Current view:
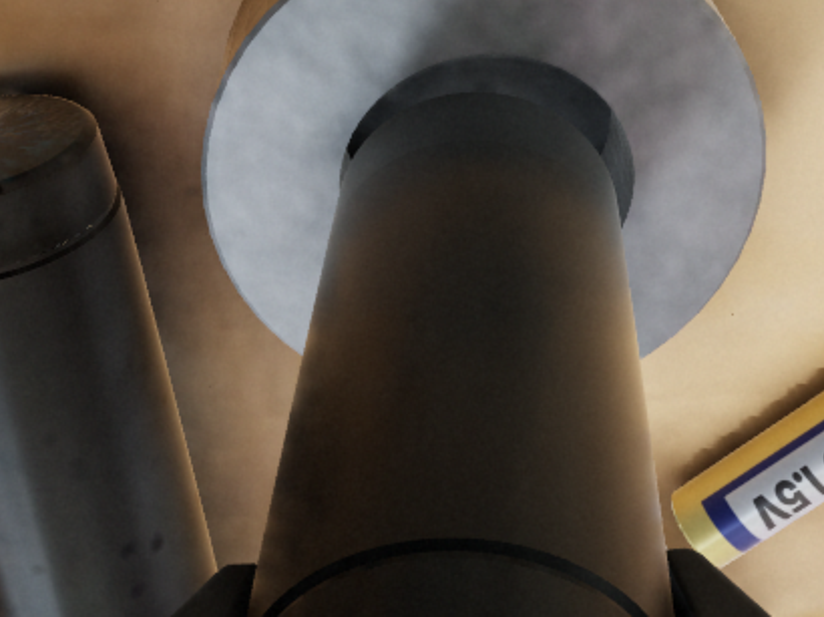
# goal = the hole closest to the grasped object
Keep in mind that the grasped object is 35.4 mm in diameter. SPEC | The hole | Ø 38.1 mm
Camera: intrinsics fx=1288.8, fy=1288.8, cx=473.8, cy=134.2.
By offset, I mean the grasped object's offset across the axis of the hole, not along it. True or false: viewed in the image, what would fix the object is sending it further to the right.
True
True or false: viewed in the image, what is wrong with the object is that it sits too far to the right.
False
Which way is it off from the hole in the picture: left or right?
Left
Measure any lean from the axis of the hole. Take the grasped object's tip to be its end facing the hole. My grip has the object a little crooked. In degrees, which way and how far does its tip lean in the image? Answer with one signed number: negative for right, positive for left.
-5°
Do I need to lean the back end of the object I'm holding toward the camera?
No.
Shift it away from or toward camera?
Toward
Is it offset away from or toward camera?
Away
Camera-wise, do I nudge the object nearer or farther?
nearer
